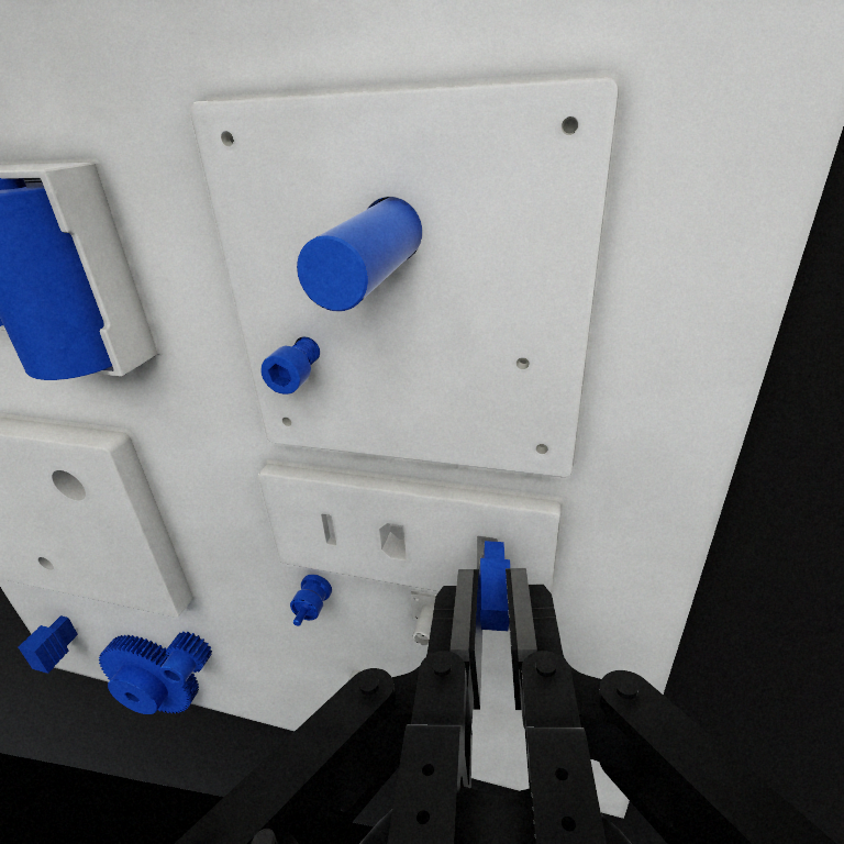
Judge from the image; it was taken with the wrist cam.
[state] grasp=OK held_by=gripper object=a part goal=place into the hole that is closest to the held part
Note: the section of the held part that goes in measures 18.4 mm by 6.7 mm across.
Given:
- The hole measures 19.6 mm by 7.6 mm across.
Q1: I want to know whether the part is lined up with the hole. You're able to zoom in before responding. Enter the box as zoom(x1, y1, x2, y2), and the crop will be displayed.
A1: zoom(420, 470, 580, 630)
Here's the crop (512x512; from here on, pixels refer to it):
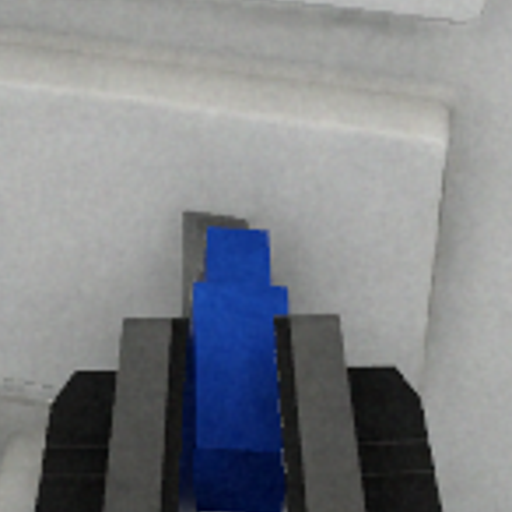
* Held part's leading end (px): (232, 289)
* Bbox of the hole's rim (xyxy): [181, 210, 248, 341]
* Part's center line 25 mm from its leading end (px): (238, 476)
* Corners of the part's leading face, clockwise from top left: (206, 227), (268, 230), (257, 349), (198, 345)
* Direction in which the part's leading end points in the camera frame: [0.09, -0.52, 0.85]
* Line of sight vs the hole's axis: 46°
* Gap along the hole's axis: 0.007 m
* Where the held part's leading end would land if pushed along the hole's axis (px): (242, 244)
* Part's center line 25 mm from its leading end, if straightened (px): (194, 471)

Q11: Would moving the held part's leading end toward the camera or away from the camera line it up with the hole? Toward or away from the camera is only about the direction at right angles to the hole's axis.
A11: Away

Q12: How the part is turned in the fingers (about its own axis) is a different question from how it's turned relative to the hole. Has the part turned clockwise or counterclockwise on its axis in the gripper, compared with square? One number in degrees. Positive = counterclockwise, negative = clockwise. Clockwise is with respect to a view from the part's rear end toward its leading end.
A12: -7

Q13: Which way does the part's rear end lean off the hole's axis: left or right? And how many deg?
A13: Right, 10°

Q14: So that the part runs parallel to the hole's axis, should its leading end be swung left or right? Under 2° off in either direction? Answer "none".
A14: Right

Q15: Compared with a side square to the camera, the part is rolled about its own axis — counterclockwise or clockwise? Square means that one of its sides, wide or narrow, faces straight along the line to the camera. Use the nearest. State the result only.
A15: Clockwise

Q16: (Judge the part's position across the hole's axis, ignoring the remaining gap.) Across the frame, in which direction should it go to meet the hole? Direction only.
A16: left
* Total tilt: 10°
